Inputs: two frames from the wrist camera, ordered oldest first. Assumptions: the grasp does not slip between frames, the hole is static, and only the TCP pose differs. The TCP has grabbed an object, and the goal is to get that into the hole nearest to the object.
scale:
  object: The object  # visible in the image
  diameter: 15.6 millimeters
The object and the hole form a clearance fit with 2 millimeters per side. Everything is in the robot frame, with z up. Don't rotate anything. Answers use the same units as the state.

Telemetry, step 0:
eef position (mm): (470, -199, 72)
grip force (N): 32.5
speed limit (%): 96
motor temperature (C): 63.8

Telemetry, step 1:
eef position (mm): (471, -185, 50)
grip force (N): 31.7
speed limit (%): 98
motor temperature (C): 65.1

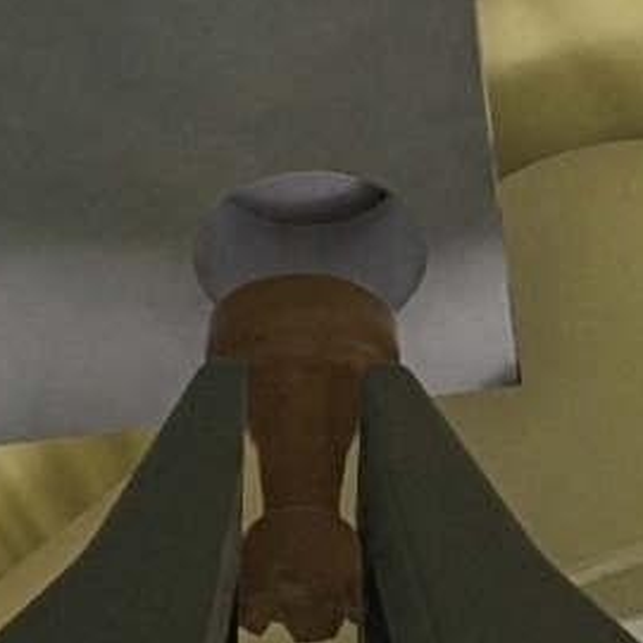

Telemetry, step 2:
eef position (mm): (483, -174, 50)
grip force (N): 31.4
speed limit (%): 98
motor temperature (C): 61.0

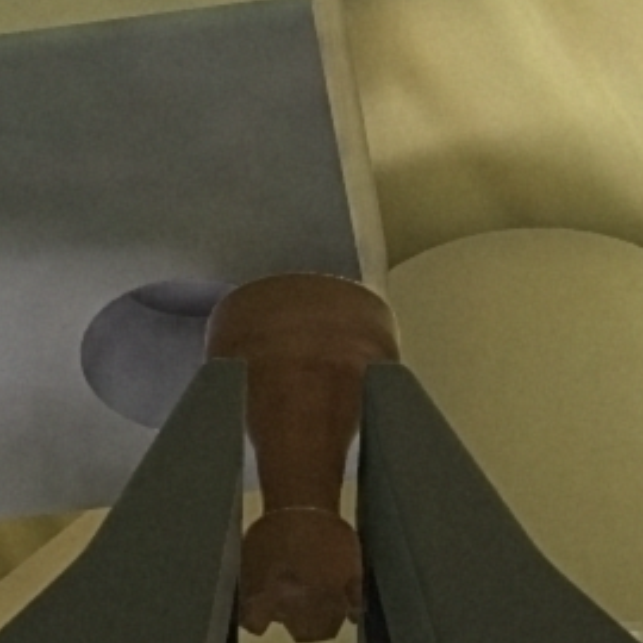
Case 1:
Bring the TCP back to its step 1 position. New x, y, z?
(471, -185, 50)
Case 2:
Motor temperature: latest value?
61.0 C
